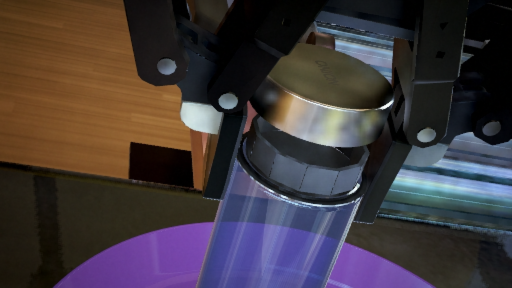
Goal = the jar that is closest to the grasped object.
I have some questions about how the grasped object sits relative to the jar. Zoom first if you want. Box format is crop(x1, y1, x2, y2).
crop(170, 40, 400, 270)
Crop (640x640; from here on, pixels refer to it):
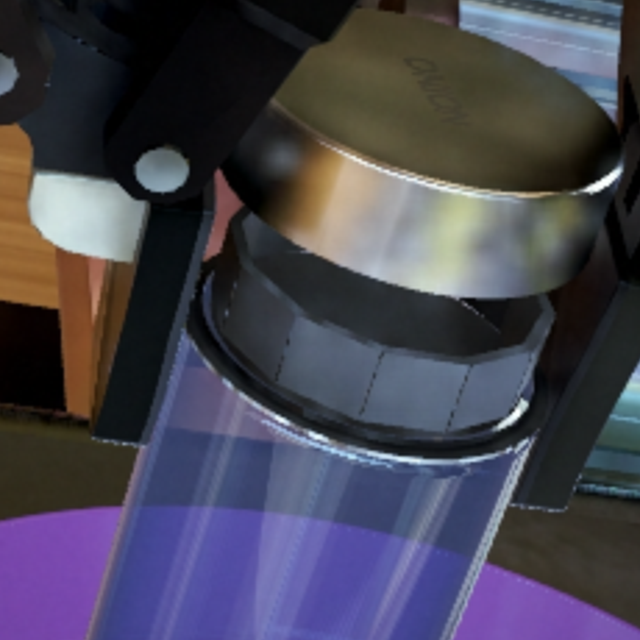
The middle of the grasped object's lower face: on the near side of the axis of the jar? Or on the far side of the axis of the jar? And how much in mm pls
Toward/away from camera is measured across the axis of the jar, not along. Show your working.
Bottom at [404, 192], jar at [392, 266]
Gap along the axis ≈ 6.5 mm
Pushed straight on, it lands at [387, 241]
Its miss has a component of 21.8 px to the far side
Scale that way ≈ 4.09 px/mm
Offset = 21.8 / 4.09 = 5.3 mm
Answer: far side, 5.3 mm
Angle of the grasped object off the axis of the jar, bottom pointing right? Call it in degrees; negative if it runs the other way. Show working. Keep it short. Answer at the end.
Bottom at [404, 192]
10 mm back along its center line: [429, 114]
If it were straight, that would be at [431, 114]
The difference has a component of 1.4 px left
At about 9.16 px/mm, that's 1.4 / 9.16 = 0.2 mm
Its rear end leans asin(0.2 / 10) = 1° that way, so its bottom points right
Answer: +1
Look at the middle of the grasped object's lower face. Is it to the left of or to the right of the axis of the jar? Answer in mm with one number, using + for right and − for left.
-1.4
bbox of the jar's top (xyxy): [230, 180, 552, 362]
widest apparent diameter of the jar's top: 336 px
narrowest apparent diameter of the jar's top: 156 px
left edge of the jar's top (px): [234, 212]
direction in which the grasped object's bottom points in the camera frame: [-0.24, 0.83, 0.50]
